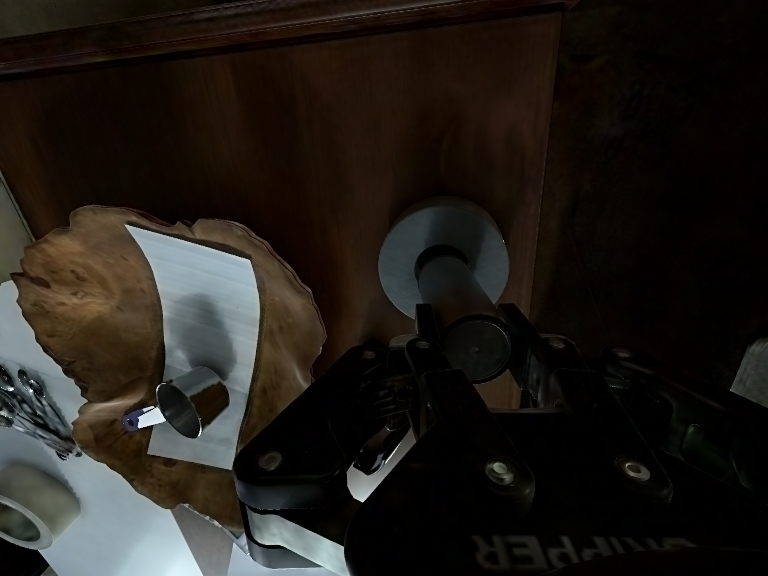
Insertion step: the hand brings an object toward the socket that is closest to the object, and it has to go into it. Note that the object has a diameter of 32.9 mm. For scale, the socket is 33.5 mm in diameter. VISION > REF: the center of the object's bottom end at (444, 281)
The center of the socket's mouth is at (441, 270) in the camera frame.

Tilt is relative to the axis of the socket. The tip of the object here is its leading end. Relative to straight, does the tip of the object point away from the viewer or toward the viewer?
away
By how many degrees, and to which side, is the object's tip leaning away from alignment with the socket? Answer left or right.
10 degrees, left
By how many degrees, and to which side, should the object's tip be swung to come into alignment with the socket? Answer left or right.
10 degrees, right
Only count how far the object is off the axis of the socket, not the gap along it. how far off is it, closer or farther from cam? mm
farther, 4.3 mm
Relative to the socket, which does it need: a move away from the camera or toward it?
toward
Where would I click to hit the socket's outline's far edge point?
(440, 295)
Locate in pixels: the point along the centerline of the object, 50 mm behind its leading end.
(461, 317)
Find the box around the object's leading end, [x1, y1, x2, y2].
[417, 254, 472, 306]
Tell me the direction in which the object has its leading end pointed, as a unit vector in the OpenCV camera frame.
[0.00, -0.37, 0.93]
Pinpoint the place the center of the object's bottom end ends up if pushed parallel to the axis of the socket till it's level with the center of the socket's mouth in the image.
(444, 277)
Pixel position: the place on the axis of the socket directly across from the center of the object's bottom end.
(441, 274)
